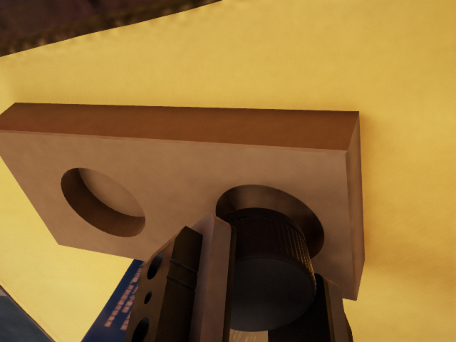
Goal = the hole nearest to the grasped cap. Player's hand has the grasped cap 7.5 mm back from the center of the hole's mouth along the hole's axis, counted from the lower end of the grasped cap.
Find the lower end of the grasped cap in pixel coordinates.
(251, 248)
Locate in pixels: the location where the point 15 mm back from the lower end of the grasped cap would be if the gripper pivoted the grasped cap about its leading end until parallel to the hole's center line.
(232, 292)
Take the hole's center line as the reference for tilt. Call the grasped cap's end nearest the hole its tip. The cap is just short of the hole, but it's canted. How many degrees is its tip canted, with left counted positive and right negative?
+21.0°
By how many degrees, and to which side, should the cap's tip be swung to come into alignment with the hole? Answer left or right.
21.0 degrees, right
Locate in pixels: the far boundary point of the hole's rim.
(255, 256)
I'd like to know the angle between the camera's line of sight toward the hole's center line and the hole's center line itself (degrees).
51.5°
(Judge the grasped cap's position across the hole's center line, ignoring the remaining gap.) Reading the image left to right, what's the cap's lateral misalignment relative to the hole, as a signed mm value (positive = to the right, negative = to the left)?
-2.0 mm
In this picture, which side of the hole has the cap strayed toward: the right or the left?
It has strayed toward the left.
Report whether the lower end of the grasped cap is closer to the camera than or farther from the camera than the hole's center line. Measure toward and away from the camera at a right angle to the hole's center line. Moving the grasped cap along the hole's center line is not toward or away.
farther
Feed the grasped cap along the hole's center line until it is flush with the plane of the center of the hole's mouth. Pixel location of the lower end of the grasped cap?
(259, 228)
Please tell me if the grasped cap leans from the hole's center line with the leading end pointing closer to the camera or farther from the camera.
farther
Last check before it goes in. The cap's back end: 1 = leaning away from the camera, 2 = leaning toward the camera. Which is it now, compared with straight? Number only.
2
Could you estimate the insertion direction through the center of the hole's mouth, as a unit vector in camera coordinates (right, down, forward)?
[0.36, -0.64, 0.68]
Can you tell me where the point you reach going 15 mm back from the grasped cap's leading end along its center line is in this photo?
(256, 290)
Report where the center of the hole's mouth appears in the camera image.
(267, 226)
